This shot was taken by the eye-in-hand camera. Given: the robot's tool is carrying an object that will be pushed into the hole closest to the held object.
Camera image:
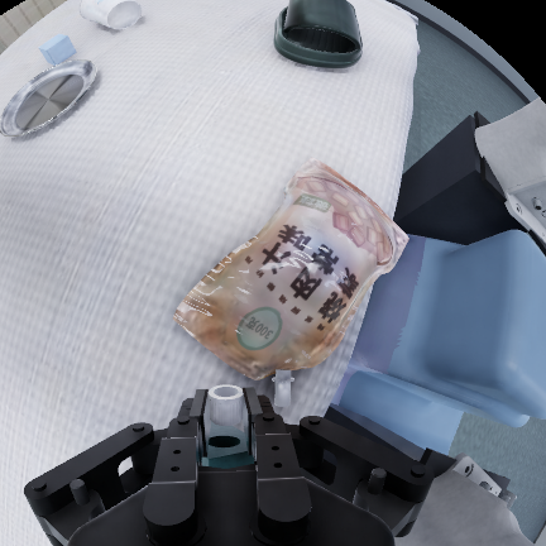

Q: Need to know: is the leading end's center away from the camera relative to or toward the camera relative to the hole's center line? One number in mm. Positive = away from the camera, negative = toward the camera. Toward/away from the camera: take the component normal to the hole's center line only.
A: -0.6
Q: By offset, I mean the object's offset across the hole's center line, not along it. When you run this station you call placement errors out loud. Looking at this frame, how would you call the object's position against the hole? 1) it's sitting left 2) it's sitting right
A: 2
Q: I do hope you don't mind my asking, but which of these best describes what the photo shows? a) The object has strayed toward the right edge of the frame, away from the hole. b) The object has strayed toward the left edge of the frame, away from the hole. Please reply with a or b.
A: a
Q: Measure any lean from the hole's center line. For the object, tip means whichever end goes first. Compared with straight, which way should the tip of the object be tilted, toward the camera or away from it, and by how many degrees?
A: Toward the camera, 14°
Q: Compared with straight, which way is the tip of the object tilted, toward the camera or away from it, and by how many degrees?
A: Away from the camera, 14°
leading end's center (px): [226, 418]
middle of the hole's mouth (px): [223, 441]
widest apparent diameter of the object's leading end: 33 px
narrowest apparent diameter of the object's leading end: 17 px
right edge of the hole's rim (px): [240, 441]
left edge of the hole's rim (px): [206, 441]
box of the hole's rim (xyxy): [206, 435, 240, 447]
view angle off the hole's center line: 69°
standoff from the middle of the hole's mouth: 14.2 mm
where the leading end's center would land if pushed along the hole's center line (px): [226, 441]
